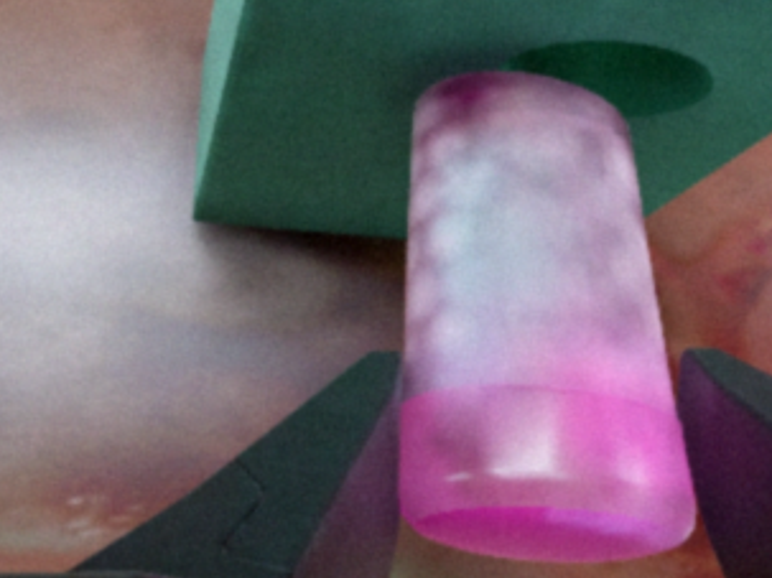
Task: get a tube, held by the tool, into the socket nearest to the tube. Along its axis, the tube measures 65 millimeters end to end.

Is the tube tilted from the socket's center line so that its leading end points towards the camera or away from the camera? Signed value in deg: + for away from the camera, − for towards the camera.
+13

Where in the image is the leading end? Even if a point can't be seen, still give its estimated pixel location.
[526, 116]

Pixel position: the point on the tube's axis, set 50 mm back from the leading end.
[546, 421]

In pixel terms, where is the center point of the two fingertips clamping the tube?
[532, 389]

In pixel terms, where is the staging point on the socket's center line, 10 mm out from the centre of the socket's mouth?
[617, 136]

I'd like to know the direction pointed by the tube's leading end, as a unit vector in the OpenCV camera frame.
[0.01, -0.82, 0.57]

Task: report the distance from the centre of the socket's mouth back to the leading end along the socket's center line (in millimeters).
5.0 mm

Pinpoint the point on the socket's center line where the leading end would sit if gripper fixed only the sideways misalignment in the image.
[613, 107]

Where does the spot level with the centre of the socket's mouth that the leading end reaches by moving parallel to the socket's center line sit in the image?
[524, 88]

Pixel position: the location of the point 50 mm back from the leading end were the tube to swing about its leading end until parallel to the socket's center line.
[554, 442]
